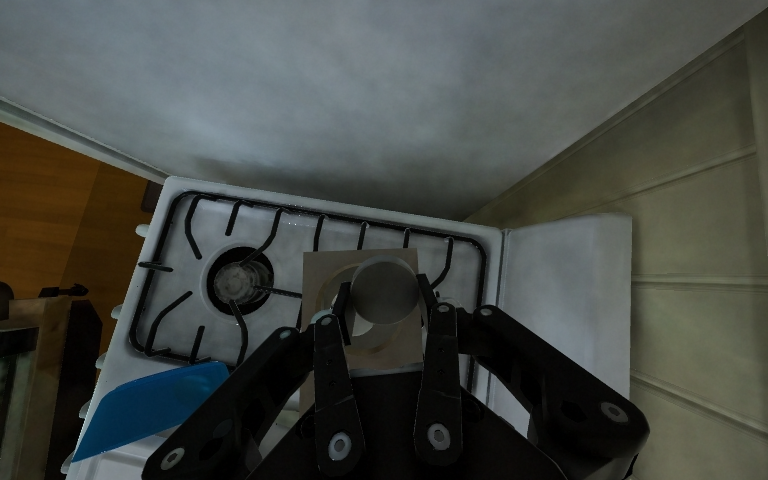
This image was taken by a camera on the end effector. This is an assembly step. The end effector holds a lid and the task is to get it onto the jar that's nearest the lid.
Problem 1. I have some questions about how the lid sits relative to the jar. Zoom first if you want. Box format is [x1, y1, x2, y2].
[310, 200, 470, 360]
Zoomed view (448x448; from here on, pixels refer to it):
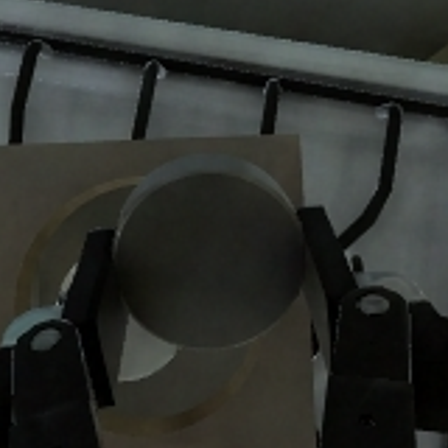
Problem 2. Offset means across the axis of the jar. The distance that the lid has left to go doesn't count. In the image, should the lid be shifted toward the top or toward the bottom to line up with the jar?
Toward the bottom
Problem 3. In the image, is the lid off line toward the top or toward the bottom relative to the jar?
Toward the top
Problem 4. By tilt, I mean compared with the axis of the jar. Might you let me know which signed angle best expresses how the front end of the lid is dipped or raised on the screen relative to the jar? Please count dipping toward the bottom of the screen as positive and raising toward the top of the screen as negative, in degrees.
-20°
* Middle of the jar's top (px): (122, 311)
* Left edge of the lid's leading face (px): (116, 242)
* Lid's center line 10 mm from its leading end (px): (209, 257)
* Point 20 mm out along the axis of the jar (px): (110, 324)
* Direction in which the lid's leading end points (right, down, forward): [-0.03, -0.20, 0.98]
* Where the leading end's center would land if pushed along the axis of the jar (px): (210, 234)
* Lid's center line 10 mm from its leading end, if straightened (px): (206, 242)
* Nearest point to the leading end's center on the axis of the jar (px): (101, 334)
